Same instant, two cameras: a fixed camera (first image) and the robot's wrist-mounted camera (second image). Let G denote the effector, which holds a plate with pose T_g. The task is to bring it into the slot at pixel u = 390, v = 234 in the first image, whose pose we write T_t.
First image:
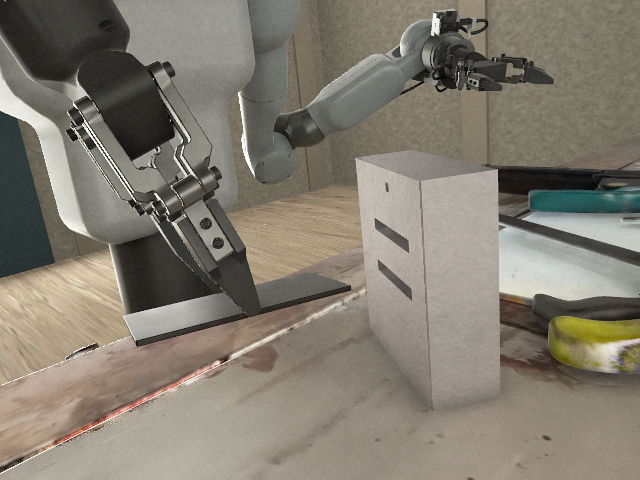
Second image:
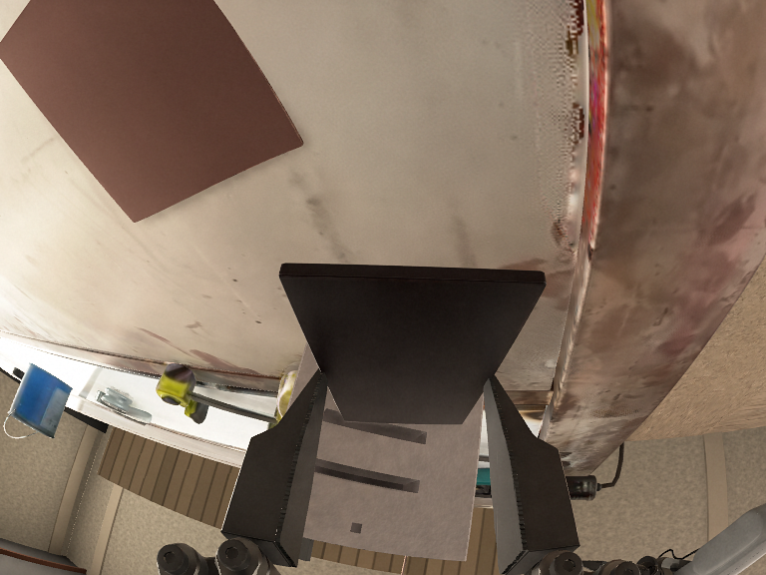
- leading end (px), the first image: (329, 280)
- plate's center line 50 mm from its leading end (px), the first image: (246, 300)
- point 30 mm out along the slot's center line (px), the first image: (339, 242)
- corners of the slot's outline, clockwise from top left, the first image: (374, 217), (408, 240), (409, 253), (375, 228)
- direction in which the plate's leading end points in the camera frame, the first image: [0.88, -0.18, 0.43]
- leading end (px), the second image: (403, 420)
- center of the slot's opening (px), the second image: (366, 476)
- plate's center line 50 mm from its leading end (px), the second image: (406, 382)
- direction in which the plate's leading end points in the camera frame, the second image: [0.03, 0.55, 0.83]
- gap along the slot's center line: 36.8 mm
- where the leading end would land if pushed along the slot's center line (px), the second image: (383, 436)
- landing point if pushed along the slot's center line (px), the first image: (390, 269)
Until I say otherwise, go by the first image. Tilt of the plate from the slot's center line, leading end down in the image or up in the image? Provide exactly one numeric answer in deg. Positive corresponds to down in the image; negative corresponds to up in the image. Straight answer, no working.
-3
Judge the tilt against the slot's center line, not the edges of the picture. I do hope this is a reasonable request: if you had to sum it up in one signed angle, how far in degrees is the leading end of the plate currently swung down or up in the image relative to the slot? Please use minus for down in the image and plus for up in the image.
+3°
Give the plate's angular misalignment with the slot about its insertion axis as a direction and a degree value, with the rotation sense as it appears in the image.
anticlockwise 7 deg
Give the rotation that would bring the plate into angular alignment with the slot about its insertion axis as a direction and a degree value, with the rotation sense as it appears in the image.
clockwise 7 deg
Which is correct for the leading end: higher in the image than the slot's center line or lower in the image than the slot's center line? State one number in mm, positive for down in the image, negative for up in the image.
20.1
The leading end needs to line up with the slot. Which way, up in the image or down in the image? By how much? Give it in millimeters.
up, 20.1 mm
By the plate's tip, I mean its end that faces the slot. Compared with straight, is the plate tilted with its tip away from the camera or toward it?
It's tilted with its tip away from the camera.
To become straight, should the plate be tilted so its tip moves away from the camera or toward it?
It should be tilted so its tip moves toward the camera.
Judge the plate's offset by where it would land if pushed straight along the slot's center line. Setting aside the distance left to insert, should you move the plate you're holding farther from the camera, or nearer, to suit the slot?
Nearer
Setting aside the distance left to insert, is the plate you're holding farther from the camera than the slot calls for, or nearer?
Farther
